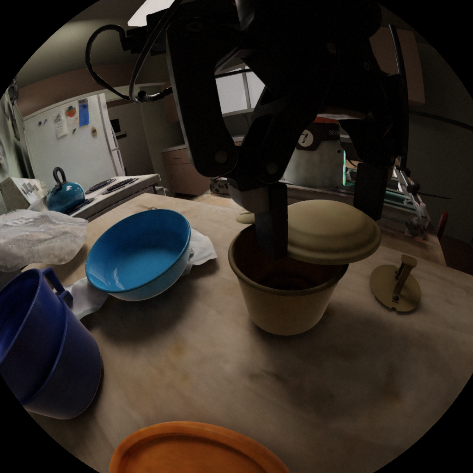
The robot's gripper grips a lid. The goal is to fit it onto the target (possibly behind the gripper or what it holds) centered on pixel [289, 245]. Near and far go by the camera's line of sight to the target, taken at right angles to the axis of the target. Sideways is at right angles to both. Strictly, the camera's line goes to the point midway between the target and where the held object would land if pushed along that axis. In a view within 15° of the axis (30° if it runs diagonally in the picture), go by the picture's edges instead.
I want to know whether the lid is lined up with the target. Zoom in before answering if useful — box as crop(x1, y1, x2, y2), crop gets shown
crop(170, 100, 460, 390)
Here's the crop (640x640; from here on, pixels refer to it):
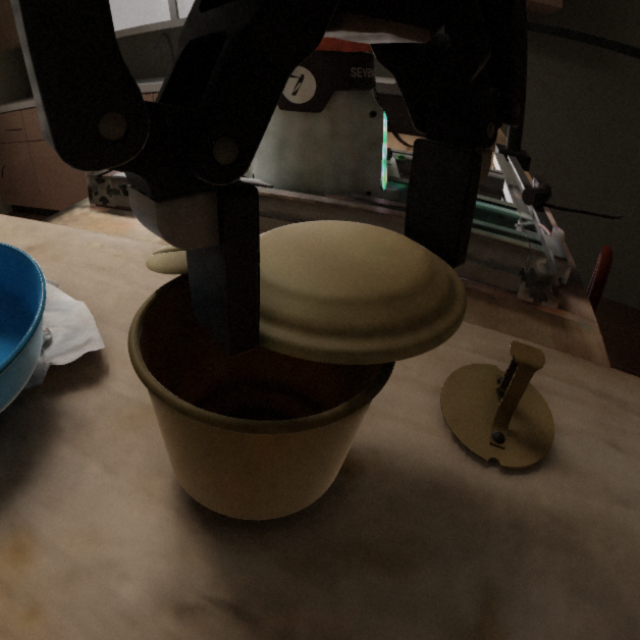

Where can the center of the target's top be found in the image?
(263, 320)

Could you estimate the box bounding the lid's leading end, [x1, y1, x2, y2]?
[207, 233, 464, 365]

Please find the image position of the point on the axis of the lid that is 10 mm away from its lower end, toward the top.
(339, 248)

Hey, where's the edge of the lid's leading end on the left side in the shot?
(210, 276)

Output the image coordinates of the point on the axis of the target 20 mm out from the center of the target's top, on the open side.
(264, 251)

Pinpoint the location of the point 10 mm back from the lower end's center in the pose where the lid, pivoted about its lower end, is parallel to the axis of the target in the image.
(340, 249)

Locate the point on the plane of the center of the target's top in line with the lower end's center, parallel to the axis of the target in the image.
(336, 292)

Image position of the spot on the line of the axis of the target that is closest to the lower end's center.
(263, 309)

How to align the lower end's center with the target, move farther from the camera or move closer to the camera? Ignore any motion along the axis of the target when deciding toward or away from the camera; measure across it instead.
Closer

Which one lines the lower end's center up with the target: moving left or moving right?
Left

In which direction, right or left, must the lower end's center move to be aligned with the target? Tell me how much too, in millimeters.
Left, 19.4 mm

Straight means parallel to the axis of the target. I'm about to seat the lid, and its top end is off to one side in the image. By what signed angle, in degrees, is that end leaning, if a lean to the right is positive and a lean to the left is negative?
-2°

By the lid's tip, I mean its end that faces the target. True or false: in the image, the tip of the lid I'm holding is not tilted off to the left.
True

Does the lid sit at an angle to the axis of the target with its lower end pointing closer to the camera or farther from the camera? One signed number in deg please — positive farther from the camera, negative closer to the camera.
-3
